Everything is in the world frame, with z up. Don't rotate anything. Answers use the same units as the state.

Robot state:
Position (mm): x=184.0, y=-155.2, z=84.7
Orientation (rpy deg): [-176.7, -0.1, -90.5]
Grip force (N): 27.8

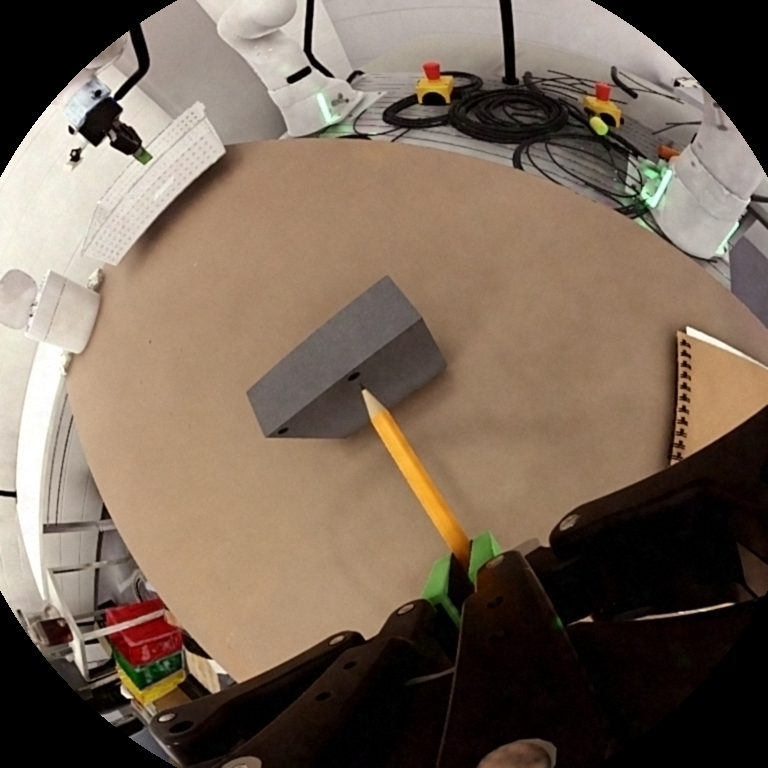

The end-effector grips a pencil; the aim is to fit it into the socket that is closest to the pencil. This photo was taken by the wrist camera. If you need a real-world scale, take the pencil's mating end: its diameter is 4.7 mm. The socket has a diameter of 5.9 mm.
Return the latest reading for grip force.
27.8 N
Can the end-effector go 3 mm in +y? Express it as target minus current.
x=0.0, y=3.0, z=0.0
